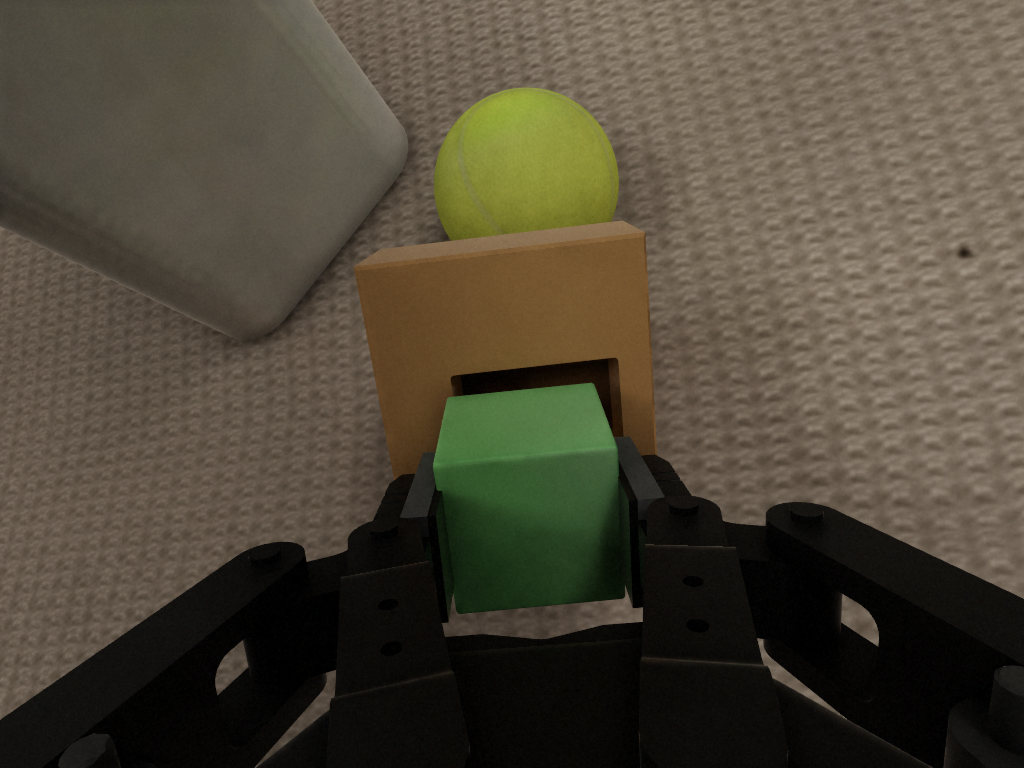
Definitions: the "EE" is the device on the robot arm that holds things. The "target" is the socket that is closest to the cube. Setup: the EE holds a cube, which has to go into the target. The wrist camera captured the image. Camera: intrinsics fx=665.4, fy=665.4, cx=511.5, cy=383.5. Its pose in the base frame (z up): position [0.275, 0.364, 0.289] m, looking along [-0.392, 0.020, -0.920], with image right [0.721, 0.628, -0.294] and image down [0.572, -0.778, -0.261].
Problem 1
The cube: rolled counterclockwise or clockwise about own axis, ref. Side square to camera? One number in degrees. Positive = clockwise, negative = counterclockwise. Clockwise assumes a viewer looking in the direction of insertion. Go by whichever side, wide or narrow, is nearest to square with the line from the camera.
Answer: -1
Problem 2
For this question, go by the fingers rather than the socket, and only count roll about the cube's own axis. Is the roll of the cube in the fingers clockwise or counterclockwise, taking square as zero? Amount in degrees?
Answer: counterclockwise, 1 degree
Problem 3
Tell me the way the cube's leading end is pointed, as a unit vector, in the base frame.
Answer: [-0.58, 0.28, -0.77]
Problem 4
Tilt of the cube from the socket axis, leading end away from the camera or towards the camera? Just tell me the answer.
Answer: towards
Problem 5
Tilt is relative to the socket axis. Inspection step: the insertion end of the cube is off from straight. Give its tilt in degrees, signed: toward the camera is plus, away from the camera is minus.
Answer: 2°
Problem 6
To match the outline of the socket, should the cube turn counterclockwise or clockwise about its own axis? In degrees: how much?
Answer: counterclockwise, 1 degree
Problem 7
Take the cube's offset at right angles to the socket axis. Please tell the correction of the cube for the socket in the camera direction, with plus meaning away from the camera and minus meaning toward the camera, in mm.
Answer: -2 mm
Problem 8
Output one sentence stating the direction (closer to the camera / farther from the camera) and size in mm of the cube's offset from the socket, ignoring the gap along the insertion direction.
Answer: The cube is 2 mm farther from the camera.
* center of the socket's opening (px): [542, 443]
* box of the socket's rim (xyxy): [450, 357, 628, 523]
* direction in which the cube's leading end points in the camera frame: [-0.01, -0.35, 0.94]
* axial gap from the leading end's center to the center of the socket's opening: 1 mm
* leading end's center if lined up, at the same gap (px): [542, 446]
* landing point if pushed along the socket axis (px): [527, 452]
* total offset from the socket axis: 5 mm
